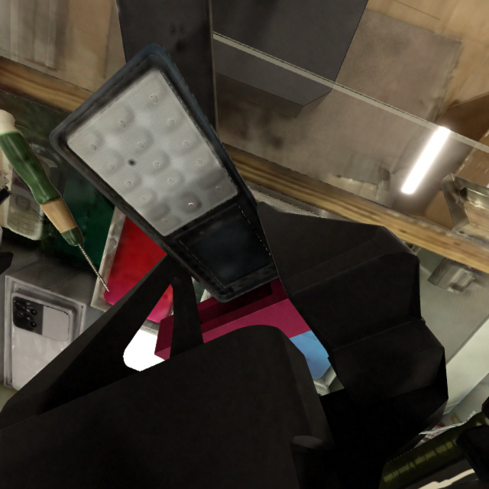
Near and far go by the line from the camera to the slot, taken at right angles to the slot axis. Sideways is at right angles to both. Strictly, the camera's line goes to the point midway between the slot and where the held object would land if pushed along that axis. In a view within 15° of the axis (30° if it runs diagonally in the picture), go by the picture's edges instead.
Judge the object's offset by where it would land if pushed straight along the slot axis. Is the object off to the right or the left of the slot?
It's off to the right.

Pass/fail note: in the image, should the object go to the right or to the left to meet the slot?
To the left
